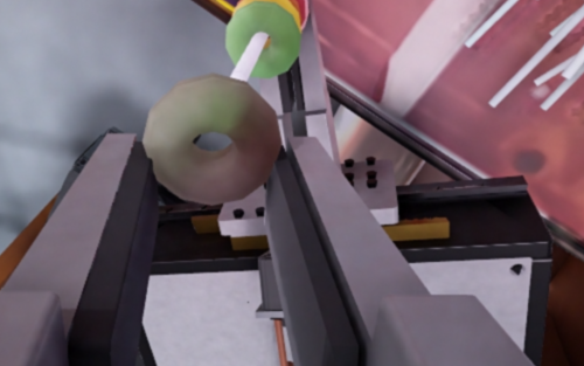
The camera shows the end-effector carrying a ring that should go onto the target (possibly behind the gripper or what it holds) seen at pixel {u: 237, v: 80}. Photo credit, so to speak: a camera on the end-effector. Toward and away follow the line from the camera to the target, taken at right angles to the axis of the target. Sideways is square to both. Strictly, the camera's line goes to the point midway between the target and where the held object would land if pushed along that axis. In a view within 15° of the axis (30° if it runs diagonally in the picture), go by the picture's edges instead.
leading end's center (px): (212, 126)
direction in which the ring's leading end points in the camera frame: [-0.02, -0.67, 0.75]
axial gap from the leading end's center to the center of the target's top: 0.034 m
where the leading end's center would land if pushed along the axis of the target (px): (252, 57)
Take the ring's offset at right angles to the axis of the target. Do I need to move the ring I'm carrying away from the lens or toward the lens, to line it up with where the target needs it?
I need to move it away from the lens.
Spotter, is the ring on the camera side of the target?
Yes
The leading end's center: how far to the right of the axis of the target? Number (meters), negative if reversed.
0.000
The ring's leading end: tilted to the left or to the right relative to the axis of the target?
left
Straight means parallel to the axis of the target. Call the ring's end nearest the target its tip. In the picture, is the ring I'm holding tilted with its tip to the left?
Yes
